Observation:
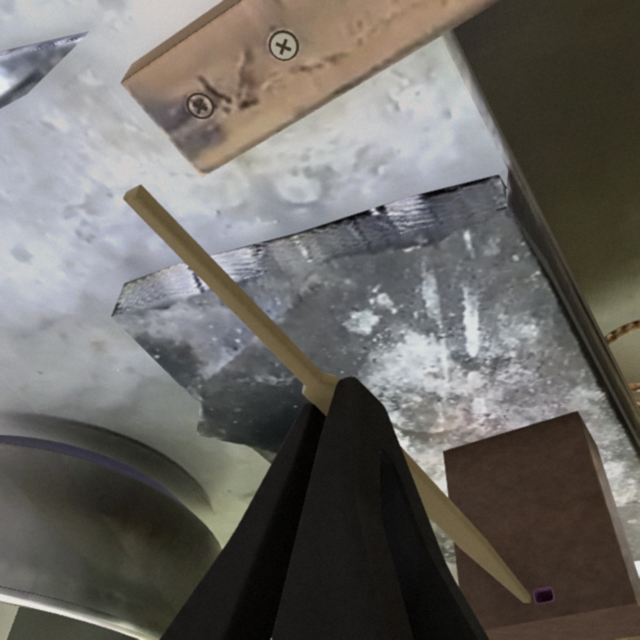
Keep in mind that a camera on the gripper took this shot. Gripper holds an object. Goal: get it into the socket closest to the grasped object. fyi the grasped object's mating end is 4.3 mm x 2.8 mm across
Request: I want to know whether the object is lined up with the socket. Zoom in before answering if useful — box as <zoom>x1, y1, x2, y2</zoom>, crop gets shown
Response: <zoom>490, 540, 590, 640</zoom>
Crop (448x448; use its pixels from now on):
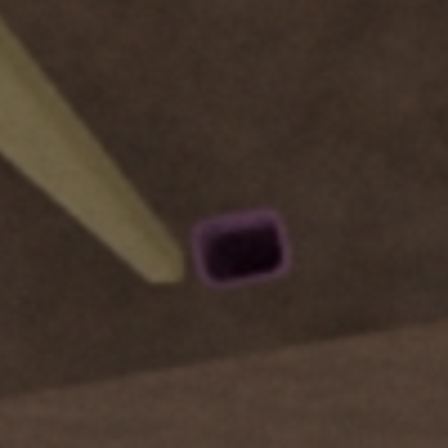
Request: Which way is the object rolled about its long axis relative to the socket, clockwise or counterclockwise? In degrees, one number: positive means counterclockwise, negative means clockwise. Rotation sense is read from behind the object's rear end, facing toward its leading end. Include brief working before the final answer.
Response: Across its leading end, its midline runs from (146, 265) to (184, 263)
Matched to the socket, that would run from (146, 267) to (183, 260)
So it's rolled about 7° clockwise
Final answer: -7
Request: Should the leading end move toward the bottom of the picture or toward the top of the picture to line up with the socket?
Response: up
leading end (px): (165, 264)
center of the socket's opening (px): (240, 247)
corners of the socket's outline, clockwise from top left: (195, 226), (273, 211), (286, 269), (207, 284)
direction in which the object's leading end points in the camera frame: [0.53, 0.60, 0.60]
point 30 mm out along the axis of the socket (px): (84, 72)
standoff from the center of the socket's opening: 5.8 mm
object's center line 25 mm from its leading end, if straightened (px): (28, 118)
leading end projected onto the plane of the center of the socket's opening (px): (194, 295)
